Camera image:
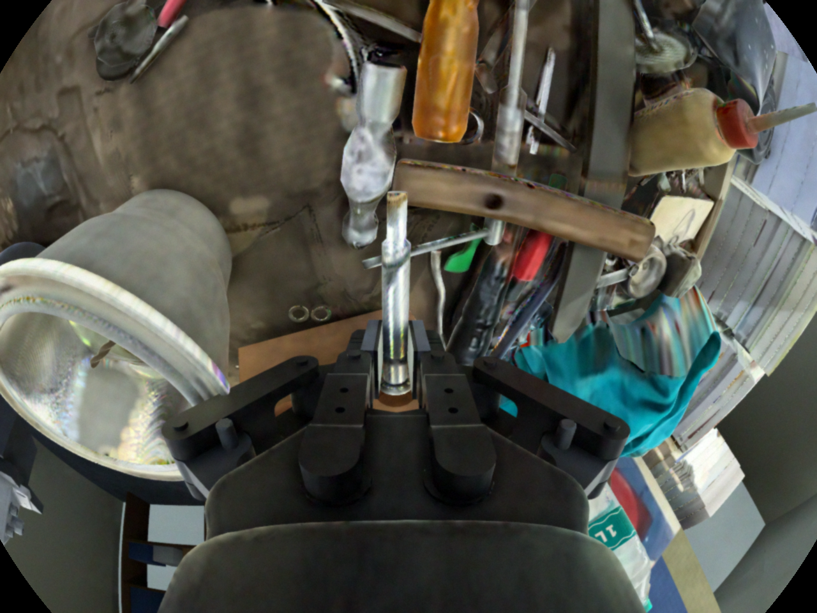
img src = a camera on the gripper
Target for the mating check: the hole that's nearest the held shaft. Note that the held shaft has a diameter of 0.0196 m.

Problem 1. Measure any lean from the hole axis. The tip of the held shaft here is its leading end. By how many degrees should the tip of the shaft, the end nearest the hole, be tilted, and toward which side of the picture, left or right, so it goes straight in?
1.7° to the right
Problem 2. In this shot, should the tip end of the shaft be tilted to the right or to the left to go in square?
It should be tilted to the right.
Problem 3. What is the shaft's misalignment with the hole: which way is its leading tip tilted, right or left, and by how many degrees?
Left, 1.7 degrees
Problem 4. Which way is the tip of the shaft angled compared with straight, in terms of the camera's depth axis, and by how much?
Toward the camera, 12.7°
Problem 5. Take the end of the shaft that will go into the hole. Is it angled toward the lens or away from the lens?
Toward the lens
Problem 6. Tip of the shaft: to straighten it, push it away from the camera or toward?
Away
